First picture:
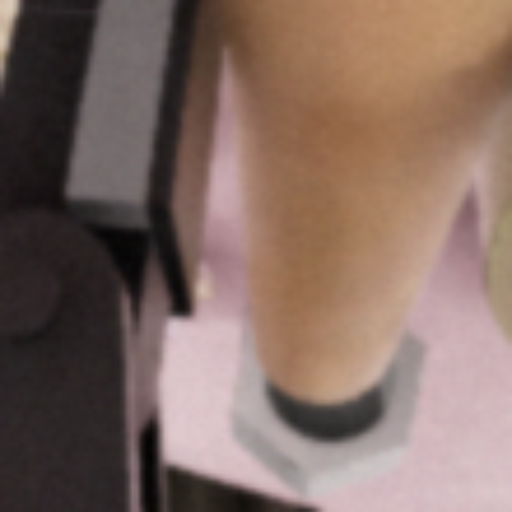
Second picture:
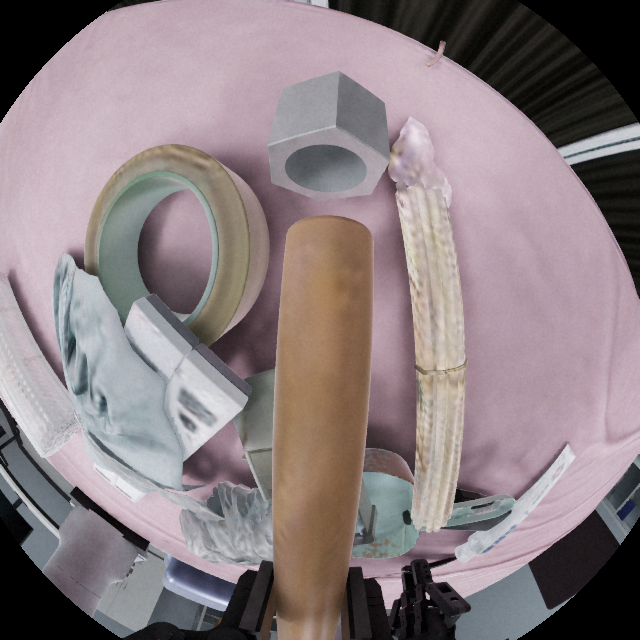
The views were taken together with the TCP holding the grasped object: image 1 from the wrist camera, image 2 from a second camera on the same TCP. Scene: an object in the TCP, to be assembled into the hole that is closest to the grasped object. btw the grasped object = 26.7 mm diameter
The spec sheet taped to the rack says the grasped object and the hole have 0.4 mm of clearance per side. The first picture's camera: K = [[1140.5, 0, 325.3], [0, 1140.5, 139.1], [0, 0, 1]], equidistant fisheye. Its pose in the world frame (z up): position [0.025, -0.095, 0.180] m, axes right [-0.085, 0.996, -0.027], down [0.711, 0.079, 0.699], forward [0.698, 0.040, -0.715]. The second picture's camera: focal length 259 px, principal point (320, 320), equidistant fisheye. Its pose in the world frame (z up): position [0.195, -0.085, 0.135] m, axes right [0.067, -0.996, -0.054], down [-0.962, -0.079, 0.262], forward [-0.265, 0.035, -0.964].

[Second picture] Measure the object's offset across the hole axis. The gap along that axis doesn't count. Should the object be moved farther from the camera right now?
No
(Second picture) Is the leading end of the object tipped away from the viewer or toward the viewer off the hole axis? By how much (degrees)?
away, 3°
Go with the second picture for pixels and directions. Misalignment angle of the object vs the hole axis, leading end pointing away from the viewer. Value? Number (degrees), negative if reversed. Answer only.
3
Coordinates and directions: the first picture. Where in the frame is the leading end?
(323, 336)
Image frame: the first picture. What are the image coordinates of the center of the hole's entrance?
(329, 377)
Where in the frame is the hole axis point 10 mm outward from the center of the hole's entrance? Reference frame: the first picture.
(333, 365)
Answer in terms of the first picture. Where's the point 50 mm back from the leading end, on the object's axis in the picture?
(336, 260)
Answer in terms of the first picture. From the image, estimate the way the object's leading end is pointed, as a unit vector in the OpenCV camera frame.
[-0.04, 0.39, 0.92]
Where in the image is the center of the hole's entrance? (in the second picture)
(325, 171)
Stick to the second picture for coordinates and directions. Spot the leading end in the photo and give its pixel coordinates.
(330, 234)
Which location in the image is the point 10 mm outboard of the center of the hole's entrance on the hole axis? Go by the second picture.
(323, 195)
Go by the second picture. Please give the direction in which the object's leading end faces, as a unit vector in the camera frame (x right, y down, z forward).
[0.05, -0.99, 0.13]
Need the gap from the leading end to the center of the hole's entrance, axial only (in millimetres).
23.0 mm
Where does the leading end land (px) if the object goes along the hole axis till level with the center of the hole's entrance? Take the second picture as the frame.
(333, 175)
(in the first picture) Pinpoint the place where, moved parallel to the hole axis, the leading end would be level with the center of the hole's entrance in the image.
(317, 366)
